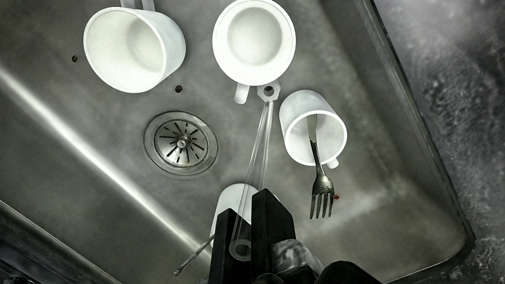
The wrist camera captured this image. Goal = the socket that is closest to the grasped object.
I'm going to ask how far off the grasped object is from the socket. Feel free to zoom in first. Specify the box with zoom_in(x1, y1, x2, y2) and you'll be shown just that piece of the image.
zoom_in(230, 40, 330, 140)
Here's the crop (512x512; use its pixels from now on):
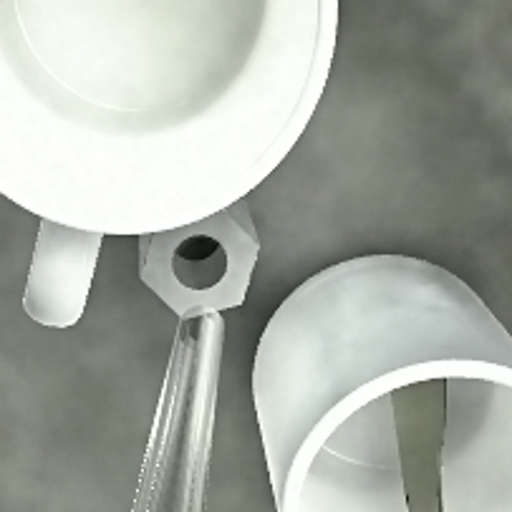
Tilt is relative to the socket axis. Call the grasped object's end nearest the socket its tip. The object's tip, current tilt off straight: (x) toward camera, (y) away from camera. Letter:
y
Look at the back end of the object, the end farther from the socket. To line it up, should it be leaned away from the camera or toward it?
Away
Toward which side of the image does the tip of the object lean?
Right
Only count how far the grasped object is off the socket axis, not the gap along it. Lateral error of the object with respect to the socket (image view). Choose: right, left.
Left
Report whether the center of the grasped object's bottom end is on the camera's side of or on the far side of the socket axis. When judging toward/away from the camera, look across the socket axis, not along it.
far side
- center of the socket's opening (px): (199, 262)
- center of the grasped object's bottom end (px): (201, 328)
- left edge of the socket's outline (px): (172, 267)
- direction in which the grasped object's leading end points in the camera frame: [0.11, -0.39, 0.92]
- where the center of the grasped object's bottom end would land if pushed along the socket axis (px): (196, 295)
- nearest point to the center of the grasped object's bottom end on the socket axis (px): (204, 293)
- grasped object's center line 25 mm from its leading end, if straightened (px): (206, 367)
